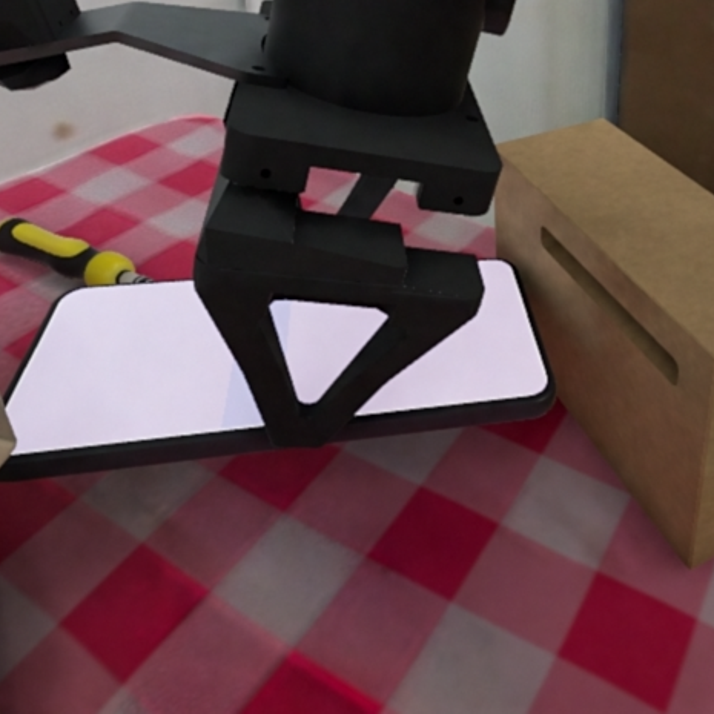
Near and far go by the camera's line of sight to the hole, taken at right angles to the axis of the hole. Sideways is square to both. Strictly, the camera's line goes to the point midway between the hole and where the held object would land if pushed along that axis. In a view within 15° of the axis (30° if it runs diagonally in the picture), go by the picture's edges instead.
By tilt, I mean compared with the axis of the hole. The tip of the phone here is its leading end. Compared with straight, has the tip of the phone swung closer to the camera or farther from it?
closer

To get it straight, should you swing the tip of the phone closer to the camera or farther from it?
farther

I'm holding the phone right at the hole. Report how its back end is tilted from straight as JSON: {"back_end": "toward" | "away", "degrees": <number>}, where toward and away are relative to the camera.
{"back_end": "away", "degrees": 8}

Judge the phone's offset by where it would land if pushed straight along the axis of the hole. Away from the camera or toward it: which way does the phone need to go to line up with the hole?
toward

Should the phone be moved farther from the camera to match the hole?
No

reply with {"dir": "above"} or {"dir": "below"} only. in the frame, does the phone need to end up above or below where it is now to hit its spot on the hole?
{"dir": "above"}

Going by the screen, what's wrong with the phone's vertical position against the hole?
It's low

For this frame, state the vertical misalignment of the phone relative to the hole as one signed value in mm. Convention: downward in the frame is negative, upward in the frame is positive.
-2 mm

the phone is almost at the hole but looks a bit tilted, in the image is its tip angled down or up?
its tip is angled down.

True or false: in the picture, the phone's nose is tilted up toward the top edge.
False

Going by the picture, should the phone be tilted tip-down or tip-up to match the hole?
tip-up
